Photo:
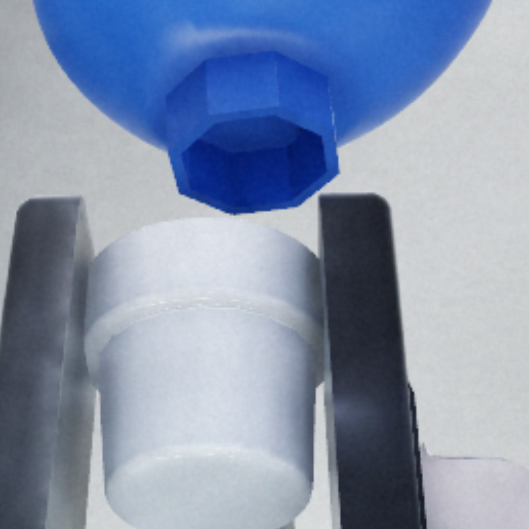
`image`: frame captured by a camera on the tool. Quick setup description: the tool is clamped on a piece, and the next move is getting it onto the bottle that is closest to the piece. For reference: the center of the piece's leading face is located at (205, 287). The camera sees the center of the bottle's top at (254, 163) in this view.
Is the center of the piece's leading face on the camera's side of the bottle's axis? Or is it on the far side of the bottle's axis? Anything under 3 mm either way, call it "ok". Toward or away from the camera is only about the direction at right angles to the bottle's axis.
camera's side
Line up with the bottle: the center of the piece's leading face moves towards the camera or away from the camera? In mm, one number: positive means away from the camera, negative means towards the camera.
+5.8
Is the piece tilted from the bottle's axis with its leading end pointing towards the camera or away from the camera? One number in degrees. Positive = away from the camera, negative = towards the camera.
+0.6
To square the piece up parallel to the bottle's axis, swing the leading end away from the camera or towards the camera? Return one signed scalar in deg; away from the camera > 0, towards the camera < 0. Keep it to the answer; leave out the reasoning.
-0.6
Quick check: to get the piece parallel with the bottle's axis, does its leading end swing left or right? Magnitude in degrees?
left, 0.7 deg
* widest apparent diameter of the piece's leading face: 246 px
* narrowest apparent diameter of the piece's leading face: 139 px
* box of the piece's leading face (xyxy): [82, 213, 328, 353]
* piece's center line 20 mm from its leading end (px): (209, 465)
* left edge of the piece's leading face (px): (82, 292)
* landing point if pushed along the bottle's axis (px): (200, 133)
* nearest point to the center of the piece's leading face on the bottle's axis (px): (263, 316)
